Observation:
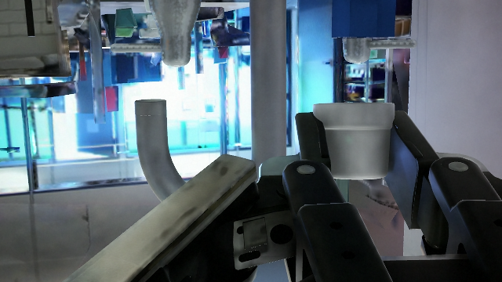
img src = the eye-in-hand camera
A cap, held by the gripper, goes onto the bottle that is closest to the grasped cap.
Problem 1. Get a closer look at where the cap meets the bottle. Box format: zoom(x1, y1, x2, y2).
zoom(250, 0, 460, 210)
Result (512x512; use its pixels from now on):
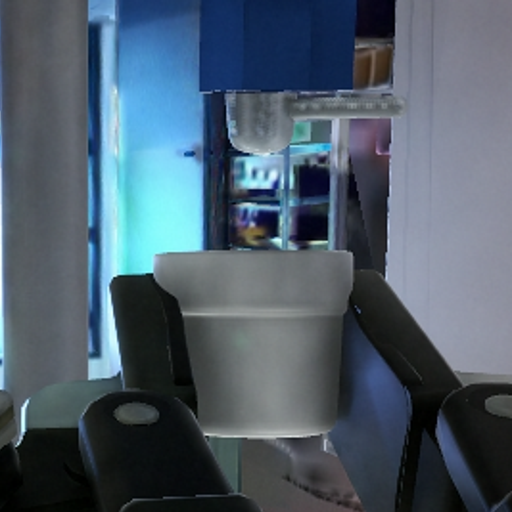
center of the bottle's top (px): [274, 92]
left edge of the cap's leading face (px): [153, 254]
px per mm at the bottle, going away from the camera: 0.2
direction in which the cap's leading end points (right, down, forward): [0.00, -1.00, -0.03]
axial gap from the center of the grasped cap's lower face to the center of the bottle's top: 21 mm
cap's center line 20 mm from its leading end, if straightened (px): [248, 403]
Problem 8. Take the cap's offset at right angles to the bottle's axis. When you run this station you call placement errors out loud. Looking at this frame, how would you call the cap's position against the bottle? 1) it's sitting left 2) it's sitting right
1
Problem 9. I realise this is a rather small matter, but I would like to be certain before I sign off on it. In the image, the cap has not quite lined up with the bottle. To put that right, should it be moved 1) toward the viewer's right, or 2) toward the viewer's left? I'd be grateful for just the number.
1
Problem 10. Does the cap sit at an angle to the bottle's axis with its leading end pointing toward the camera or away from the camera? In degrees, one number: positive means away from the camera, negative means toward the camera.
8
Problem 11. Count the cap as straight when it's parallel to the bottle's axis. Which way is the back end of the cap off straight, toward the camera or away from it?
Toward the camera, by 8°.
